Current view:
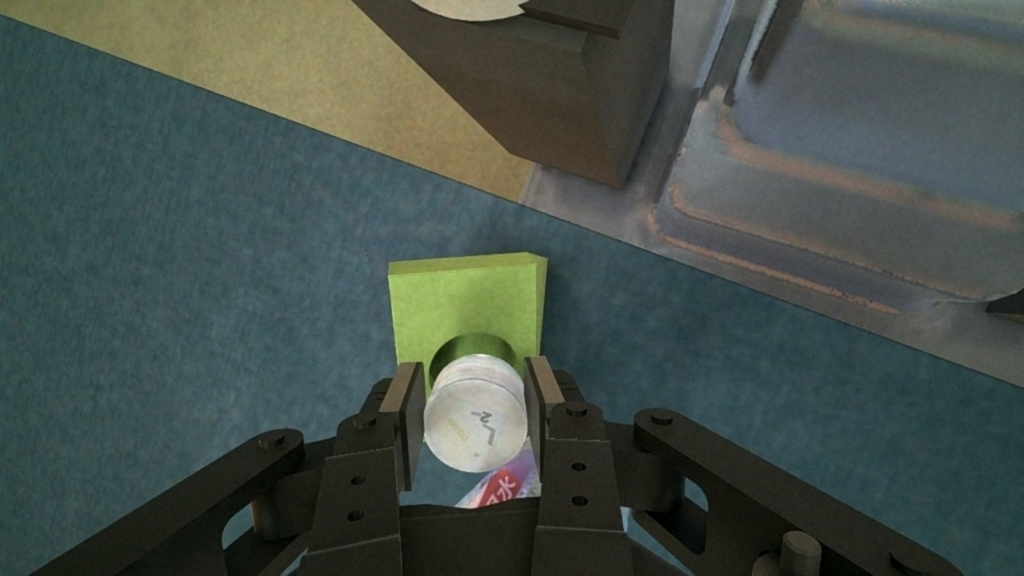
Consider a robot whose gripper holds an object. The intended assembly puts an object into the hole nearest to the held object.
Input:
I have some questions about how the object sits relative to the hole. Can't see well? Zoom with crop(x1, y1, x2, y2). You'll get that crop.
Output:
crop(380, 270, 580, 470)
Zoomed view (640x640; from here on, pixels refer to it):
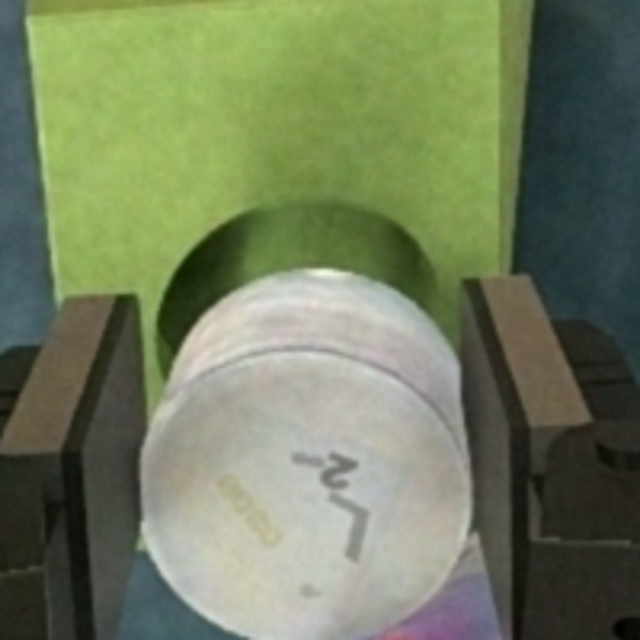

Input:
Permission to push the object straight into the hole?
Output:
Not yet. Swing the object's rear end 11 degrees right and 9 degrees to the far side, pivoting on its leading end. Shift the object 0.6 mm right and 1.7 mm to the near side. Then slide it straight in.
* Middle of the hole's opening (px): [302, 329]
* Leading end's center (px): [318, 404]
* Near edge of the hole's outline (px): [265, 203]
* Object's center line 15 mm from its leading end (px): [308, 472]
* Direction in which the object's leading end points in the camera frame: [0.00, -0.24, 0.97]
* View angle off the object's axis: 27 degrees
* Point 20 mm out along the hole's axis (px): [329, 422]
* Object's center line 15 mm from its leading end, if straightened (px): [341, 483]
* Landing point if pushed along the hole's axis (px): [301, 343]
